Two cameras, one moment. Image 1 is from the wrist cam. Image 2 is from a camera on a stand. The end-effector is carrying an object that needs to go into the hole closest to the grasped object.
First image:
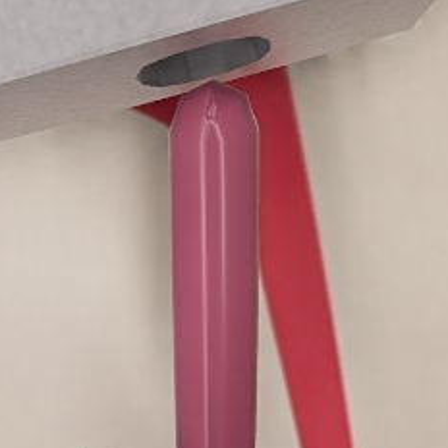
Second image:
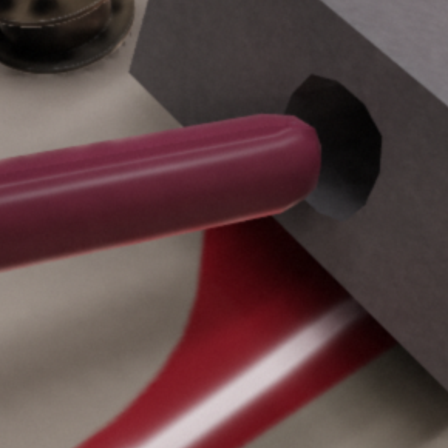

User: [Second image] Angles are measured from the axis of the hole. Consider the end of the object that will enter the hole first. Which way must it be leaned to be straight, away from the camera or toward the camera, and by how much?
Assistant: Away from the camera, 19°
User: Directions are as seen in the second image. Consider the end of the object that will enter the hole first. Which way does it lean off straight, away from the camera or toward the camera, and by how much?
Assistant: Toward the camera, 19°
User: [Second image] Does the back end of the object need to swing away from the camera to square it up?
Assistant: No
